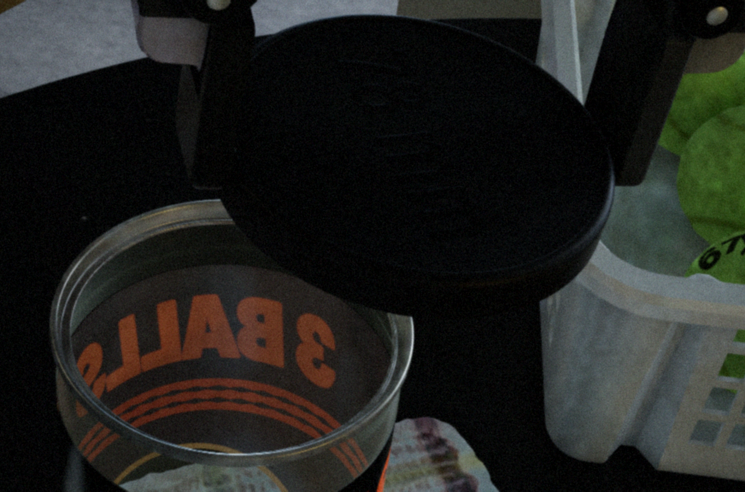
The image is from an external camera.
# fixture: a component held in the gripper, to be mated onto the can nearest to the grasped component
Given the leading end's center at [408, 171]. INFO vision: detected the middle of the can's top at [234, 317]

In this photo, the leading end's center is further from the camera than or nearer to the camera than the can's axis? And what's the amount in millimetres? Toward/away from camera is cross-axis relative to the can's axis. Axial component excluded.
9.7 mm further

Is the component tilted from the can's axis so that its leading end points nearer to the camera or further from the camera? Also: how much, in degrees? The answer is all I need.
1.3° further

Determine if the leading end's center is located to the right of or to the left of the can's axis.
Right

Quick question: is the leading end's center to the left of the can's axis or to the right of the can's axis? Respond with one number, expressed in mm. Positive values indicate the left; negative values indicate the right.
-31.2

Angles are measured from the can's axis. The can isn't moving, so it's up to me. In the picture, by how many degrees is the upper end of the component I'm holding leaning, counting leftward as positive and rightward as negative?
-4.3°

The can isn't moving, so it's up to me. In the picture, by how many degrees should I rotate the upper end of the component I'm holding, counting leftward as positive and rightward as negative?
4.3°
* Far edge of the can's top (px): [255, 199]
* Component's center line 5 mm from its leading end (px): [413, 152]
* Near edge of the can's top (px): [209, 458]
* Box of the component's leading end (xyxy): [207, 46, 602, 319]

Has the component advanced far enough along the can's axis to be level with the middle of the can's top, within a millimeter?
No
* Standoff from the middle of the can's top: 36.7 mm
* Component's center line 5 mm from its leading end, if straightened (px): [412, 151]
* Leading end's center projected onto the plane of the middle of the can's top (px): [386, 303]
